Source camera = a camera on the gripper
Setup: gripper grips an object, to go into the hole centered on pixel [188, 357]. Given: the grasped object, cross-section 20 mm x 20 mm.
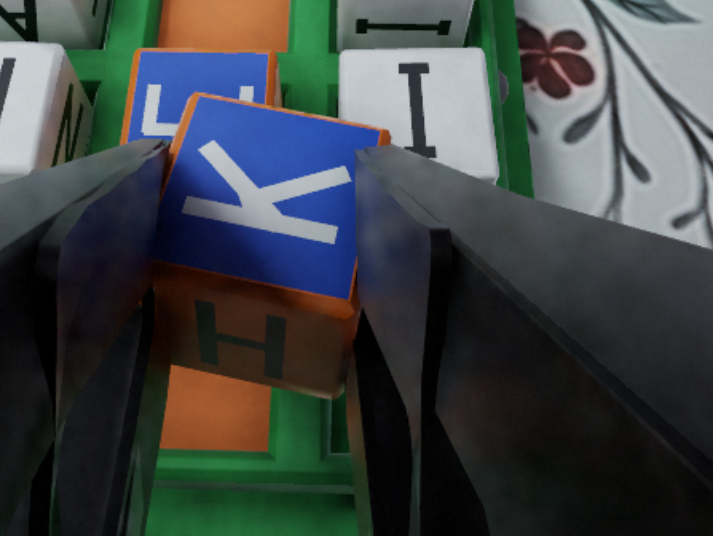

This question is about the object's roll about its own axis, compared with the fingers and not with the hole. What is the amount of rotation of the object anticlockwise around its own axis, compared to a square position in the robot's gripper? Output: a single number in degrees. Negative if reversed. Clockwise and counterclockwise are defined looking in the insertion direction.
-11.9
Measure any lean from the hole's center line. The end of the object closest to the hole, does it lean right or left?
It leans left.
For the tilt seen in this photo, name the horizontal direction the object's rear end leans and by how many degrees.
Right, 4.1°
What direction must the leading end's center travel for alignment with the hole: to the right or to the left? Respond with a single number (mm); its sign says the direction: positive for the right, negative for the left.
-11.6
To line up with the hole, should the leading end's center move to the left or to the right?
left
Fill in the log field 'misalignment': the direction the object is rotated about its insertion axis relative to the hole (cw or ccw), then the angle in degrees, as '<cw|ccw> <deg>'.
cw 10.0
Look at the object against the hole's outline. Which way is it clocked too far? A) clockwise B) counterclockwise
A
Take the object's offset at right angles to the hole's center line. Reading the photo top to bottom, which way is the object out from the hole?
Toward the top
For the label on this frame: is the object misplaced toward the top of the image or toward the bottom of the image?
Top
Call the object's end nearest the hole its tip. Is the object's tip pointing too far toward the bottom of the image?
Yes
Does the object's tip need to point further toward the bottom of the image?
No
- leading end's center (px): (264, 292)
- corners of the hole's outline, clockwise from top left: (112, 268), (282, 272), (273, 457), (86, 452)
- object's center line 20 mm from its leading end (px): (267, 189)
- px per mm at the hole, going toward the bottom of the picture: 7.9
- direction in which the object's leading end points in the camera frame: [-0.05, 0.65, 0.76]
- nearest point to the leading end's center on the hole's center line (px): (154, 300)
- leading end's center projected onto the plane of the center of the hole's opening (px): (277, 351)
